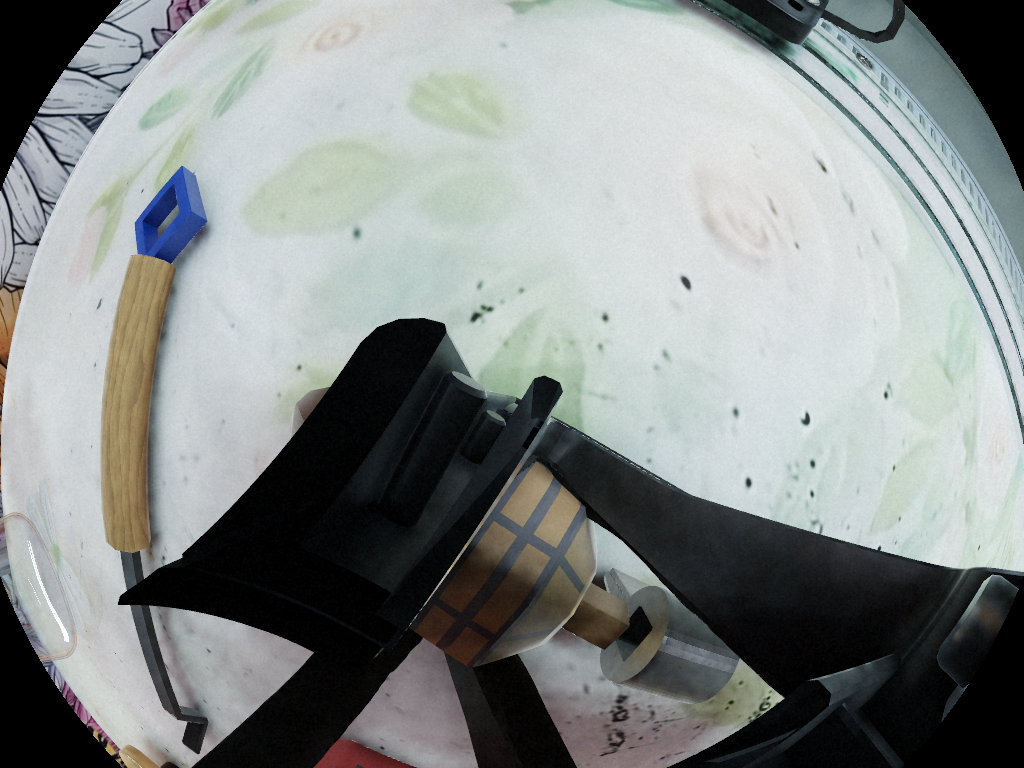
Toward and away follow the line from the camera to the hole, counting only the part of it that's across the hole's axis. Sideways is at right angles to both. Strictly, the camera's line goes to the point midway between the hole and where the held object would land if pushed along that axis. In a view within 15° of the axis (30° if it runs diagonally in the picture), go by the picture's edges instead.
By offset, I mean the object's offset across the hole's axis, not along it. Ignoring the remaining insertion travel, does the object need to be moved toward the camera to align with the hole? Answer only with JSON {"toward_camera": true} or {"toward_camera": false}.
{"toward_camera": true}
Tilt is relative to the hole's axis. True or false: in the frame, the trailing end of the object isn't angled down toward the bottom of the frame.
True
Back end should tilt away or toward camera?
toward
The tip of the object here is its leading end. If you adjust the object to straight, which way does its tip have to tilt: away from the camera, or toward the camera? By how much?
Away from the camera, 6 degrees
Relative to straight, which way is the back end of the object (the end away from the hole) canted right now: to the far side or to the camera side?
Far side
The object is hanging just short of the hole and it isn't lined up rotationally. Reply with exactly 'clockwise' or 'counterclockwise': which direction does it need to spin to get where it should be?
counterclockwise
